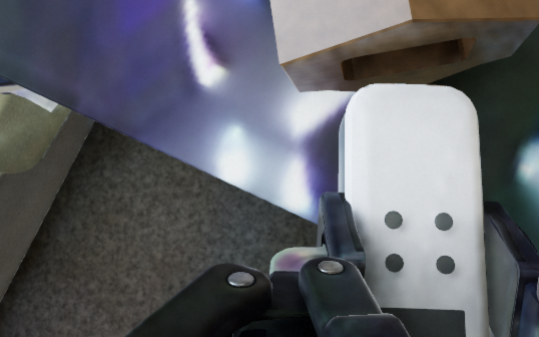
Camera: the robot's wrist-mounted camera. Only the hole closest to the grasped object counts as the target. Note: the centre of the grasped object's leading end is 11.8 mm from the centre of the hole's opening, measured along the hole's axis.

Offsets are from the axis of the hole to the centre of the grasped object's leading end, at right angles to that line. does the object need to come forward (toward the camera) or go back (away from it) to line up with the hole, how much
back, 10.4 mm
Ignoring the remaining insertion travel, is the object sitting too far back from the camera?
No.
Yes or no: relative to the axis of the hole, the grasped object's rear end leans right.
no
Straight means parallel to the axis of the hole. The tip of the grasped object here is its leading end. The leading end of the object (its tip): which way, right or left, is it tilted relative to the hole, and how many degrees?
Right, 8°
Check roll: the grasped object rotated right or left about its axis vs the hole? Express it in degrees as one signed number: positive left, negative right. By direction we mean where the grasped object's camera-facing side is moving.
-9
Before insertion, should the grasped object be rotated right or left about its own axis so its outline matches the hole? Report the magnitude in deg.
9 deg left
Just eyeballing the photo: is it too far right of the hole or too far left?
It's too far left.
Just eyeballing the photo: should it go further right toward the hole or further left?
It should go further right.
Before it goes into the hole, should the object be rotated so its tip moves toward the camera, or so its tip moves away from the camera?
It should be rotated so its tip moves toward the camera.
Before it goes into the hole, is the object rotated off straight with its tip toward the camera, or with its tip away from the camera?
It's rotated with its tip away from the camera.
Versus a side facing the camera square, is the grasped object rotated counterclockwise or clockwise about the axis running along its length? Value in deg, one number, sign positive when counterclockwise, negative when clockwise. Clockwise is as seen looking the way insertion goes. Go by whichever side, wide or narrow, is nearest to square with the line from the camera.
-11
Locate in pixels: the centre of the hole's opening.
(405, 60)
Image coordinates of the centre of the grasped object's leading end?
(403, 95)
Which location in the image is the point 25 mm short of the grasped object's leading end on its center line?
(406, 185)
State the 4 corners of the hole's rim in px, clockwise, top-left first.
(338, 60), (479, 35), (464, 61), (344, 81)
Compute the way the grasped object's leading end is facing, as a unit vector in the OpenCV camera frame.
[0.03, -0.96, 0.29]
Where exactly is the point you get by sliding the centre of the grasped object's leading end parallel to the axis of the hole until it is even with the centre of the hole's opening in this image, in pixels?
(396, 54)
